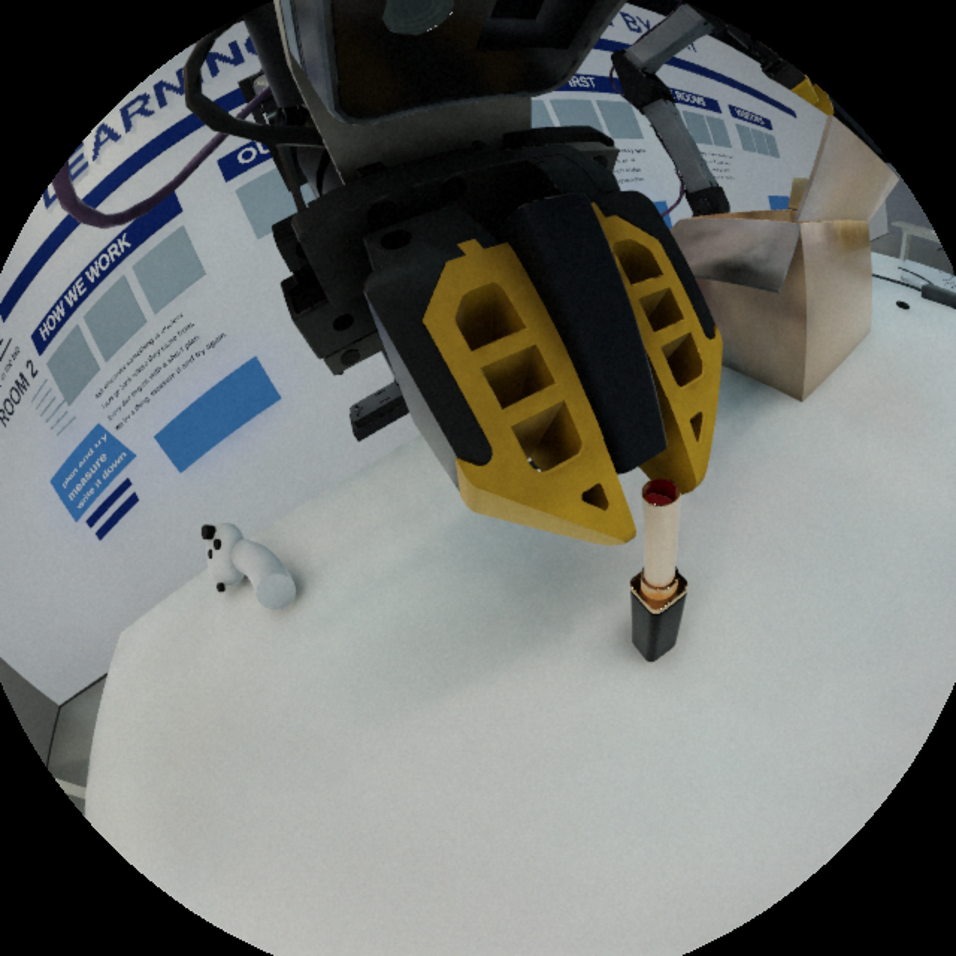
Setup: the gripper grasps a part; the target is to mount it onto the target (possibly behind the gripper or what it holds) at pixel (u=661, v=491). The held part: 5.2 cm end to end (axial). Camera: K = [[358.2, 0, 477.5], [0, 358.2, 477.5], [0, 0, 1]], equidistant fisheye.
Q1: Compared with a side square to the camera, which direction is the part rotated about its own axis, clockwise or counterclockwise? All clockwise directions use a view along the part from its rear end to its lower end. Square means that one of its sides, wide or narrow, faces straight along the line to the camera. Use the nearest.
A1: Counterclockwise

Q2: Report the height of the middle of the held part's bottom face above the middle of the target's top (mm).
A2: 10

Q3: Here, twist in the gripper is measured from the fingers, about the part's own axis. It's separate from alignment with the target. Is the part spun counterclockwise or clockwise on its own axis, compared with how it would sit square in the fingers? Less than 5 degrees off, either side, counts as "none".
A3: none

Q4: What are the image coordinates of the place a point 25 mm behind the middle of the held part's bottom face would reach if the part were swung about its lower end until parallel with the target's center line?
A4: (607, 341)

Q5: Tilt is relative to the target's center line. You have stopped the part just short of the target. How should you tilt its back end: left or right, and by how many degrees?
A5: Right, 6°

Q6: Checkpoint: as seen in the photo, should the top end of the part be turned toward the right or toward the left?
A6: right

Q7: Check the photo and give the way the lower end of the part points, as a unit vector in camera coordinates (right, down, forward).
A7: [0.40, 0.82, 0.40]

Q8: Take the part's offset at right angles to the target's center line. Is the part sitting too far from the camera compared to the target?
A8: Yes

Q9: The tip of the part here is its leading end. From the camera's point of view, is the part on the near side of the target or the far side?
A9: The far side.

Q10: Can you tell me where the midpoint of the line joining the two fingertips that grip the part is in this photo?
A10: (659, 516)

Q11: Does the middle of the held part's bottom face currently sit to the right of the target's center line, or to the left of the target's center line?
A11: Left

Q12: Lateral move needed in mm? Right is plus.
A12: 7 mm

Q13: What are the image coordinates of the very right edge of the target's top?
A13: (680, 489)

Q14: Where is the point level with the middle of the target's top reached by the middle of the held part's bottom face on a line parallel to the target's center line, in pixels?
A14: (630, 483)

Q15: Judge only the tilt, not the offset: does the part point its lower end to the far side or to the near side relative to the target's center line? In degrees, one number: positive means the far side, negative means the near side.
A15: -9

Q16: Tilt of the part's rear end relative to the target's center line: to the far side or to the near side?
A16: Far side

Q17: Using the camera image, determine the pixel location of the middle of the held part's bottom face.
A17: (626, 450)

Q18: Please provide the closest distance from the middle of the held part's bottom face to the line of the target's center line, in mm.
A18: 8
